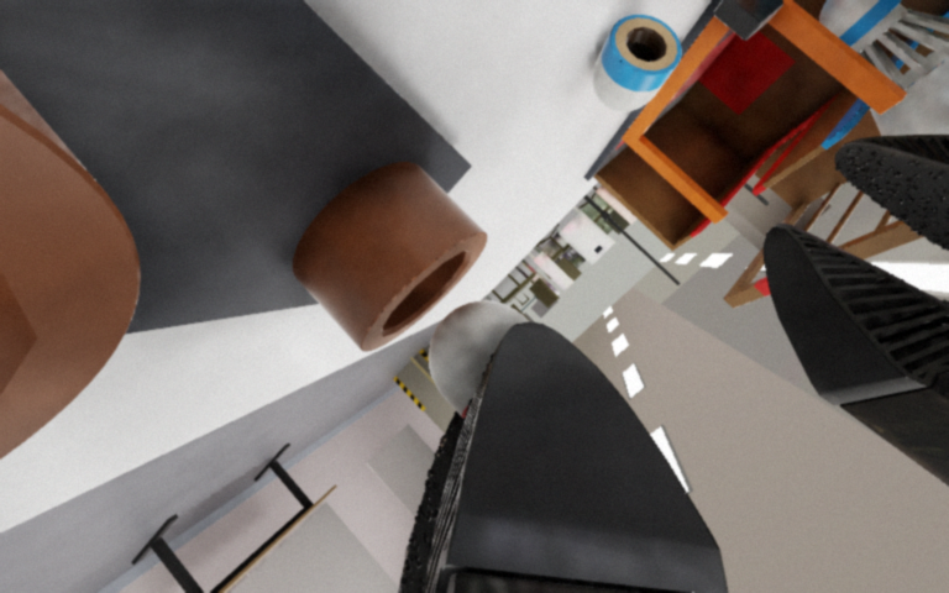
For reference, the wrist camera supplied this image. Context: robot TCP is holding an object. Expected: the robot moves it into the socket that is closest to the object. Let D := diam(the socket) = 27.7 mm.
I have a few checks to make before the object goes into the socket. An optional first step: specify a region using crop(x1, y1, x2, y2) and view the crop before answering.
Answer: crop(320, 210, 480, 370)
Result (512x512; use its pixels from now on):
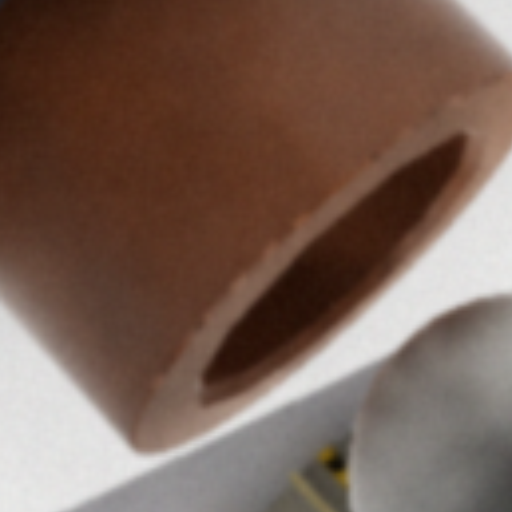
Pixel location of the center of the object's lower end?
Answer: (407, 347)
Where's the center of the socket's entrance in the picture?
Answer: (347, 270)
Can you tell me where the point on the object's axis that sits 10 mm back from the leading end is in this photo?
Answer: (497, 438)
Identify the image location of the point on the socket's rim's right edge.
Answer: (484, 141)
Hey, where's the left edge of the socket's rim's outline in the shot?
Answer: (207, 401)
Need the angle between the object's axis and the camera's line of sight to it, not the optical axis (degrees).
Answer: 74 deg
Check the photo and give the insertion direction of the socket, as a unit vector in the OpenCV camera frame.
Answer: [-0.69, -0.71, 0.11]
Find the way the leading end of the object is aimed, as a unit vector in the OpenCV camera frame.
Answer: [-0.70, -0.67, 0.27]
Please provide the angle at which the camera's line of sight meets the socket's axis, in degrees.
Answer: 79 deg
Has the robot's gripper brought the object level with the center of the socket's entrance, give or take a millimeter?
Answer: No
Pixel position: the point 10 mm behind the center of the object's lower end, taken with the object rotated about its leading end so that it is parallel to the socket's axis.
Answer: (496, 441)
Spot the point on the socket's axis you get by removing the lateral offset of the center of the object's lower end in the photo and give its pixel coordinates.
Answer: (414, 340)
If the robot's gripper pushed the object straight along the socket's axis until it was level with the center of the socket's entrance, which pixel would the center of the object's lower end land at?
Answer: (340, 277)
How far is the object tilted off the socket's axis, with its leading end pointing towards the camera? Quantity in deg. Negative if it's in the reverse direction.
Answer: -9
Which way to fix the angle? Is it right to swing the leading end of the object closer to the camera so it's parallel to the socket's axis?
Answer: Yes
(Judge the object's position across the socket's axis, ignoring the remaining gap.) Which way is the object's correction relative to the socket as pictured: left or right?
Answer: Right
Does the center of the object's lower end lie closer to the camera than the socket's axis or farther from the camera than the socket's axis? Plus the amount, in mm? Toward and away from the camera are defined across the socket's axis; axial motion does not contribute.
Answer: Closer, 0.1 mm
